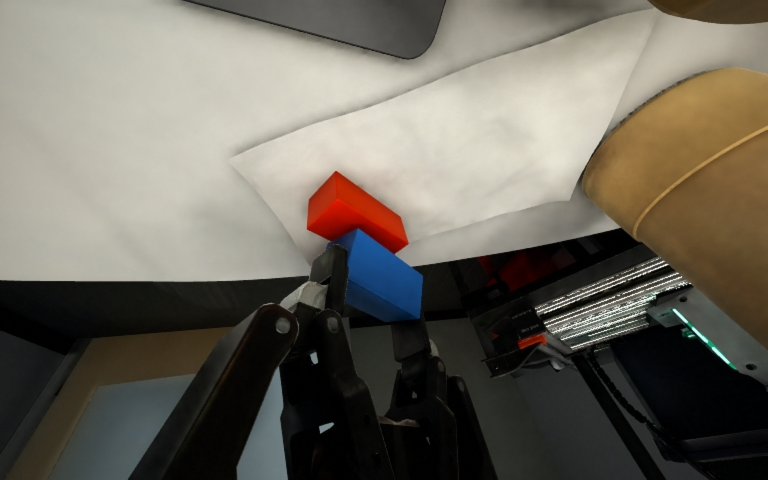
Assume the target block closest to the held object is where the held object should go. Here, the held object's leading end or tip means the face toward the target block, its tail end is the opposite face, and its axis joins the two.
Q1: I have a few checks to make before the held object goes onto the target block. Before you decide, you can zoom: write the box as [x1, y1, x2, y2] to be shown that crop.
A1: [280, 170, 480, 370]
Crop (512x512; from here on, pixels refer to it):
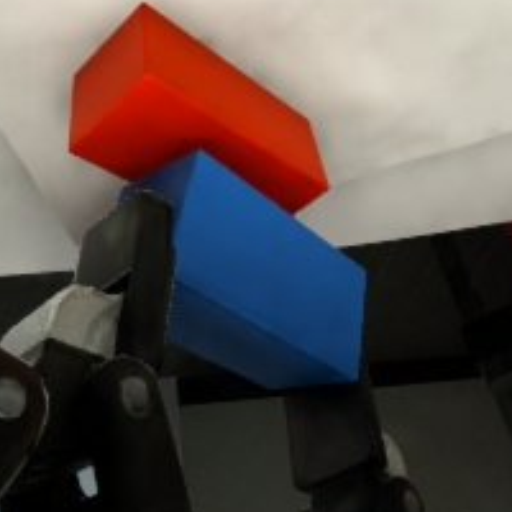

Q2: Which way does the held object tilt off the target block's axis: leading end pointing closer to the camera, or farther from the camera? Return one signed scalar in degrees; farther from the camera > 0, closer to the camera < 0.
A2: -5

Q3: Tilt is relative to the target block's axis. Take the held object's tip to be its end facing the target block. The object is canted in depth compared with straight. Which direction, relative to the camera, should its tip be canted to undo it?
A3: Away from the camera

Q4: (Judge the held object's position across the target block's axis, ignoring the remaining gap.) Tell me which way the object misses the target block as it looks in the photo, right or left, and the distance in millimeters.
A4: Right, 7 millimeters

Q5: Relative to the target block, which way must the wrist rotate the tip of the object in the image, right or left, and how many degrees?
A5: Left, 19 degrees

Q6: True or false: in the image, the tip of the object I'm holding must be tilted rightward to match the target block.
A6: False

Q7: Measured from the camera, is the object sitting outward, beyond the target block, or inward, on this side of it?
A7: Outward

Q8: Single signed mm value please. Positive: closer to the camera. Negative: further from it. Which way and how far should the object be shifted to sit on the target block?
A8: 14
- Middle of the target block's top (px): (210, 173)
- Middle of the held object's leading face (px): (250, 229)
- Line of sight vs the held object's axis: 61 degrees
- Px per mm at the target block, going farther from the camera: 2.8
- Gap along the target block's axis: 8 mm
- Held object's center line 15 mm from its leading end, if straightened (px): (259, 282)
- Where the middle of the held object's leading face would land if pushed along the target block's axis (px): (245, 204)
